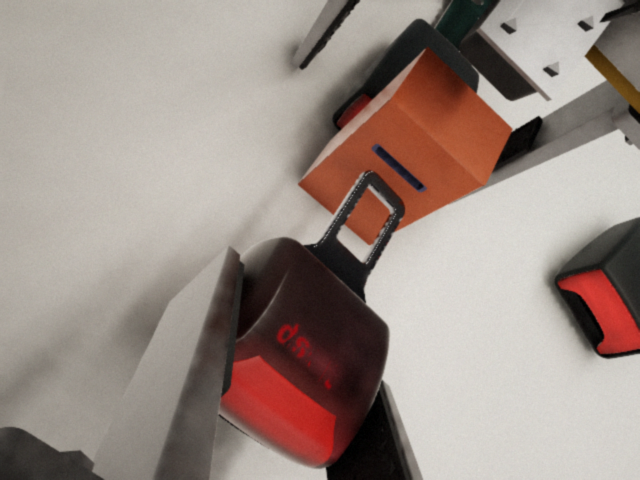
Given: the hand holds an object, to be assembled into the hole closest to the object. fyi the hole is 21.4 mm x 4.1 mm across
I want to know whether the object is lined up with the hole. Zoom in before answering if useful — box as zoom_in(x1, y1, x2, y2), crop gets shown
zoom_in(180, 70, 470, 360)
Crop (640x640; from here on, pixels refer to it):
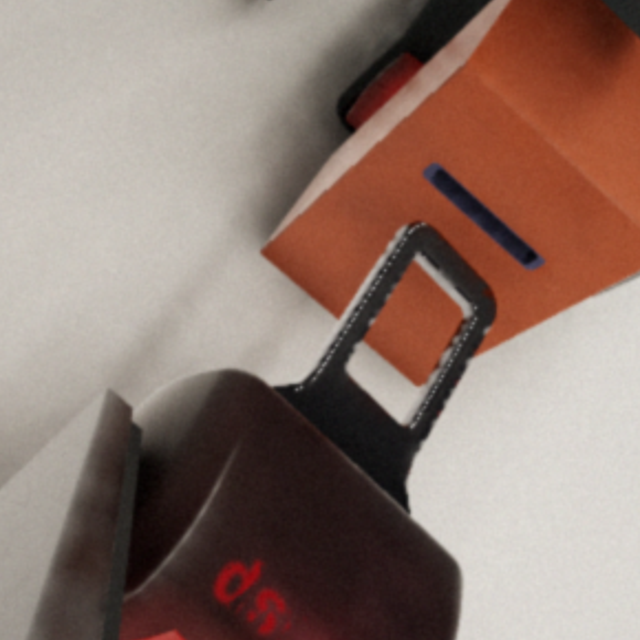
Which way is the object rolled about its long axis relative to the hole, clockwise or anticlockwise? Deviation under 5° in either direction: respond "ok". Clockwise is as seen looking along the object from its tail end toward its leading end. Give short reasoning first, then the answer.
Across its leading end, its midline runs from [417, 215] to [496, 298]
Matched to the hole, that would run from [412, 219] to [502, 296]
So it's rolled about 9° clockwise
Final answer: clockwise
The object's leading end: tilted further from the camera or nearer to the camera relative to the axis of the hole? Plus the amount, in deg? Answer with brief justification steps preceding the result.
If it were straight, the object would be seen about 52° from end-on
It's seen about 55° from end-on
Its tail end leans 55 - 52 = 3° further from the camera, so its leading end points nearer to the camera
Final answer: 3° nearer
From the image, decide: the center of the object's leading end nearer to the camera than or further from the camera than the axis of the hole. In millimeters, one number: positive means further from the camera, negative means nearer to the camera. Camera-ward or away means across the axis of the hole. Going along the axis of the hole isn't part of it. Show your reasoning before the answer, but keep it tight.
Leading end at [457, 258], hole at [483, 217]
Gap along the axis ≈ 12.5 mm
Pushed straight in, it lands at [491, 203]
Its miss has a component of 16.1 px nearer to the camera
Scale that way ≈ 4.27 px/mm
Offset = 16.1 / 4.27 = 3.8 mm
Final answer: -3.8
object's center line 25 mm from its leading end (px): [380, 383]
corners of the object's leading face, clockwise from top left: [411, 218], [423, 213], [502, 296], [489, 300]
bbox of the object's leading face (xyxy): [411, 213, 502, 300]
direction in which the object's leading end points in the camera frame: [0.49, -0.75, 0.45]
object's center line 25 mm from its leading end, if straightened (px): [382, 378]
